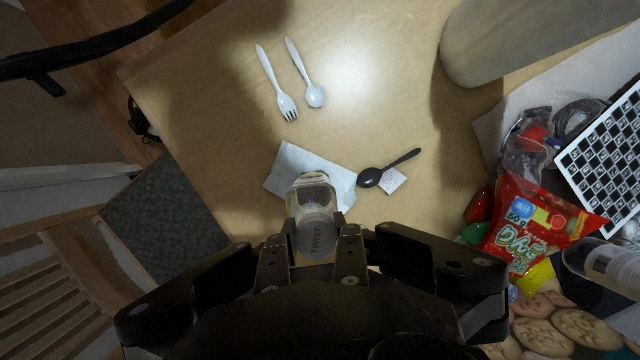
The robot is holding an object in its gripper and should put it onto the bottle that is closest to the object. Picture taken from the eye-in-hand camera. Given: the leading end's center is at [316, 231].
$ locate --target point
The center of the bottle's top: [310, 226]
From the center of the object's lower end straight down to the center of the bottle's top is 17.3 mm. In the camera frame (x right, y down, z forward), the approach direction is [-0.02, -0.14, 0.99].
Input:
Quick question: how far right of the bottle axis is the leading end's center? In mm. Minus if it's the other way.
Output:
4.9
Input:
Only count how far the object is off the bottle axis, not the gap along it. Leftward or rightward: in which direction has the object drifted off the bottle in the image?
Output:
Rightward
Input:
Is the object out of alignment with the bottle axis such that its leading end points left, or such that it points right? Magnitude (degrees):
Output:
0°
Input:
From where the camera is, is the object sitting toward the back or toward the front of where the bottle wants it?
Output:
front
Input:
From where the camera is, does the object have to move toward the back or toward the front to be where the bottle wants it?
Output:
back
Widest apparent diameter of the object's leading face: 40 px
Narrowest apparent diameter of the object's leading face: 38 px
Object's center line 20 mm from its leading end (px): [316, 240]
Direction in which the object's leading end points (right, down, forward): [-0.01, -0.07, 1.00]
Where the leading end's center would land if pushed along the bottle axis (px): [316, 223]
